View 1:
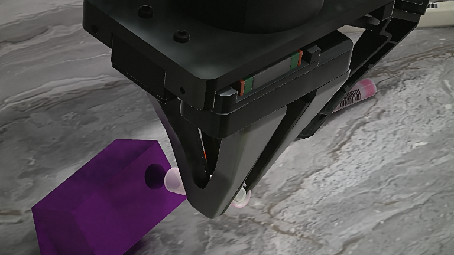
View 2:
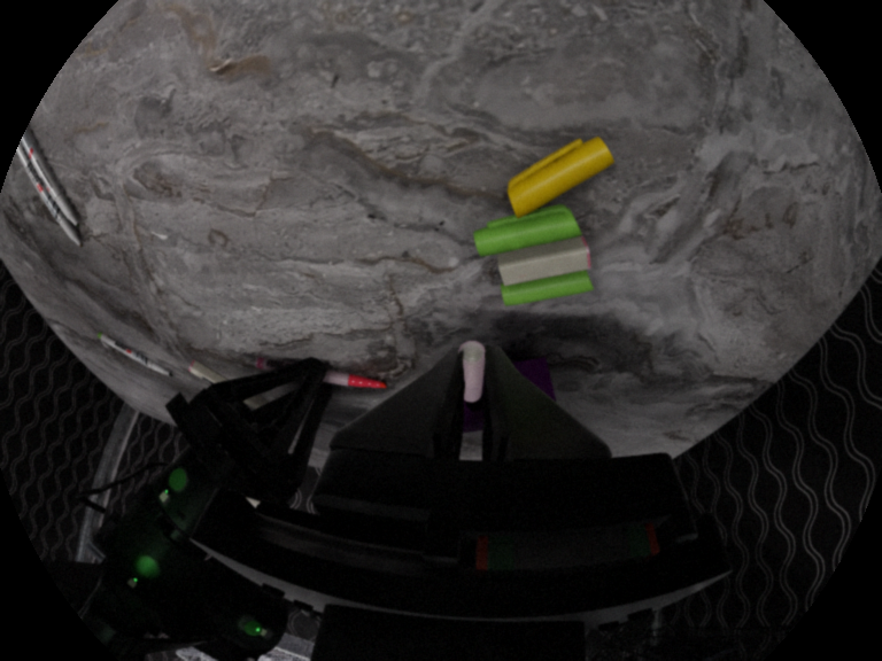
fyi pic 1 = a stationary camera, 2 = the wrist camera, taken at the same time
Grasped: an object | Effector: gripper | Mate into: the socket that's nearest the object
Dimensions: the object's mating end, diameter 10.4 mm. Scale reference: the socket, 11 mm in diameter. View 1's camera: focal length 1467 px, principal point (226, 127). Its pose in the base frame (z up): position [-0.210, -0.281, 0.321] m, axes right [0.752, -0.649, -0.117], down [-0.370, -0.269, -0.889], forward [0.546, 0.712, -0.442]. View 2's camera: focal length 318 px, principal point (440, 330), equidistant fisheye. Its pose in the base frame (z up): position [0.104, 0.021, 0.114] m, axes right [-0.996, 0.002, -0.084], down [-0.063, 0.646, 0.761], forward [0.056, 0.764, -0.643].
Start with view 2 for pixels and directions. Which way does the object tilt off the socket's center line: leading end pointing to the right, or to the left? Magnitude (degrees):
Right, 0.1°

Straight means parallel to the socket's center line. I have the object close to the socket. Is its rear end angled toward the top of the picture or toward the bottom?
Top

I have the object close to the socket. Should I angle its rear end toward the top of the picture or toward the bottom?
Bottom

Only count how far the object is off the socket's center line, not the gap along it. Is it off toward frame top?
Yes

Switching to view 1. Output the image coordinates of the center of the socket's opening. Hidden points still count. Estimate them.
(155, 176)

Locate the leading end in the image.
(173, 179)

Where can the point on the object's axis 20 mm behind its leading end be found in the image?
(205, 187)

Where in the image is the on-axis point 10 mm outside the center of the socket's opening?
(169, 177)

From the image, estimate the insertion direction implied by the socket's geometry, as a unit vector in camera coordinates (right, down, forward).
[-0.64, -0.01, 0.77]

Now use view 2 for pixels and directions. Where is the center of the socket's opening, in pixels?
(475, 400)

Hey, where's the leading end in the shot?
(471, 392)

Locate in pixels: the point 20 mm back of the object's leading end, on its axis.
(471, 375)

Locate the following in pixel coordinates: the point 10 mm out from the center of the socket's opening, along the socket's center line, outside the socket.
(476, 396)

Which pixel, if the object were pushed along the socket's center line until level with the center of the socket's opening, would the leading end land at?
(471, 396)

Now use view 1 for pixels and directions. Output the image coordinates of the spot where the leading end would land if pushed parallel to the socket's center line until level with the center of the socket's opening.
(161, 178)

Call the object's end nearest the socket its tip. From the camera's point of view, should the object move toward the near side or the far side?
Toward the near side.

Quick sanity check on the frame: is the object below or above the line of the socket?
Below

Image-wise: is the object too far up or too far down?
Too far down
